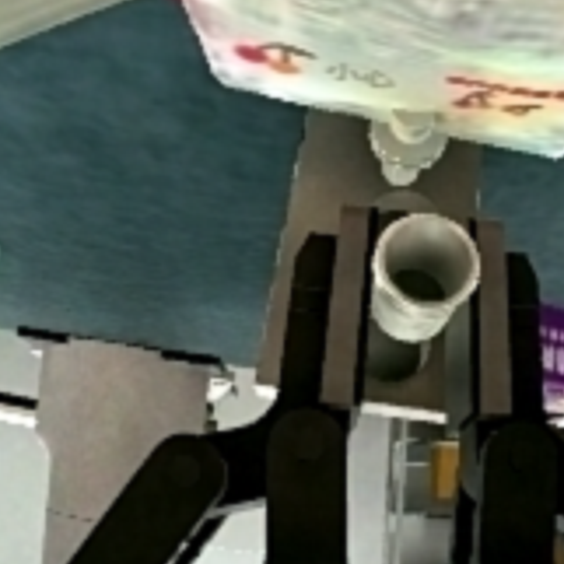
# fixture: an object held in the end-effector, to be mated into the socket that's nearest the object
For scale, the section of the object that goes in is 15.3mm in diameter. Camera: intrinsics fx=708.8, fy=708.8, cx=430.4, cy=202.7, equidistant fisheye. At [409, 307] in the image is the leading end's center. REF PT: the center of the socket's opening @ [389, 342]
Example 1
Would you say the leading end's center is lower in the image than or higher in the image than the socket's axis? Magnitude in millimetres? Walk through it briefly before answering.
Leading end at [409, 307], socket at [389, 342]
Gap along the axis ≈ 32.3 mm
Pushed straight in, it lands at [390, 342]
Its miss has a component of 0.1 px toward the bottom of the picture
Scale that way ≈ 4.19 px/mm
Offset = 0.1 / 4.19 = 0.0 mm
Answer: 0.0 mm
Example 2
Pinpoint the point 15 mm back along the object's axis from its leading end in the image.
[421, 276]
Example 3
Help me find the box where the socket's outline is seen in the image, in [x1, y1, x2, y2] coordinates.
[348, 303, 429, 382]
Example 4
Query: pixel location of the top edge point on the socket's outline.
[390, 303]
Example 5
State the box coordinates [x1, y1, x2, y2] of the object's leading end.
[371, 271, 447, 343]
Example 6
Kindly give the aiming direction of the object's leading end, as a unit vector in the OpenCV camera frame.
[-0.16, 0.48, 0.86]
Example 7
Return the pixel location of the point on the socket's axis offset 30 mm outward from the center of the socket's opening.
[407, 310]
